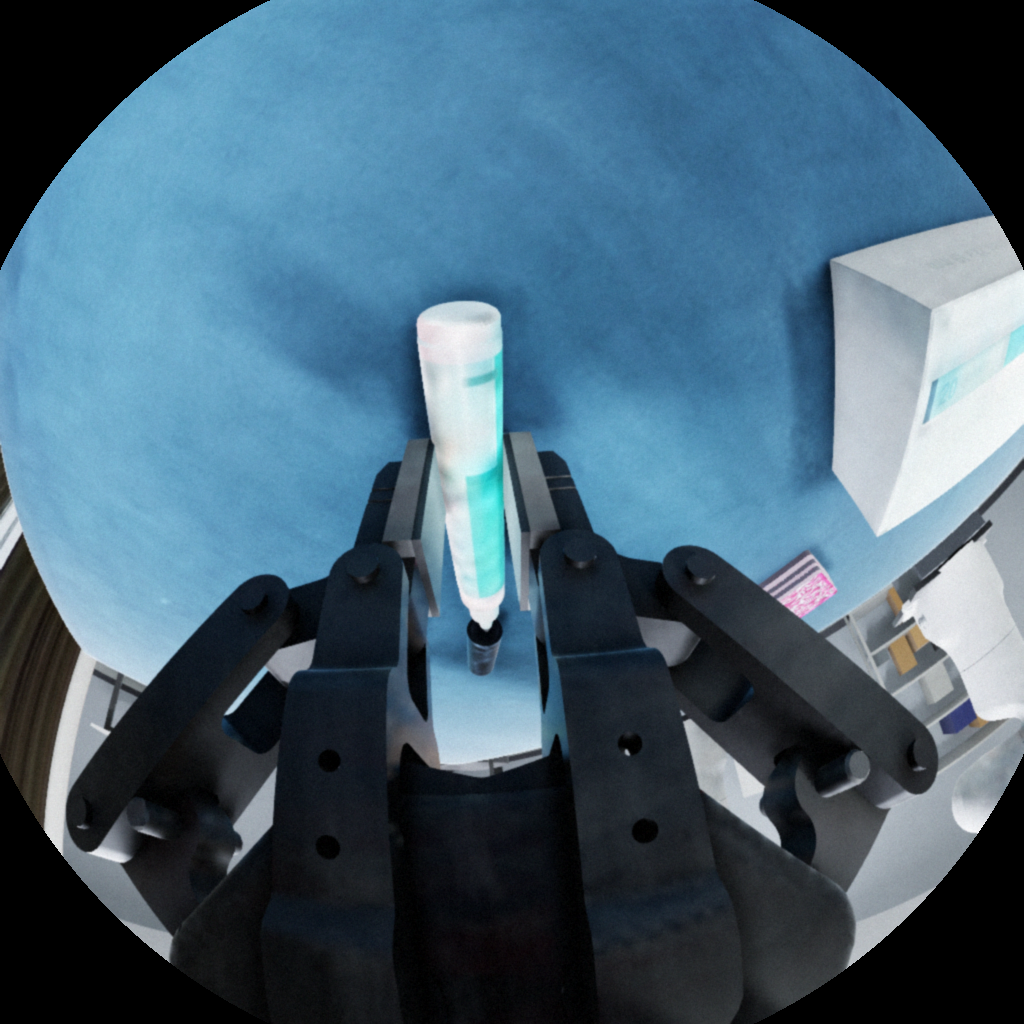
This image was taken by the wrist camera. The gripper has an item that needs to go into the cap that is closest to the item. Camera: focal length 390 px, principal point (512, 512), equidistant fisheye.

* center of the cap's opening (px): (484, 629)
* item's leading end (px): (486, 629)
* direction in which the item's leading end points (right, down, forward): [-0.01, 0.68, 0.74]
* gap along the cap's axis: 4.6 mm
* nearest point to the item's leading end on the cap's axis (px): (485, 625)
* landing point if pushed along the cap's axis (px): (486, 634)
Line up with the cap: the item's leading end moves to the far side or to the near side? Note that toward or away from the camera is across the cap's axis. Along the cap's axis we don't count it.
far side
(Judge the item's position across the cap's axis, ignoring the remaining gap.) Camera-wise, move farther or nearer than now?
Farther
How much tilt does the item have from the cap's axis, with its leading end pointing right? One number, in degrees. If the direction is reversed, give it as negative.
6
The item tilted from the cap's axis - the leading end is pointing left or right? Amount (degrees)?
6 deg right
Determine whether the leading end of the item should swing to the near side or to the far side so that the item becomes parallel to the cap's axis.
near side
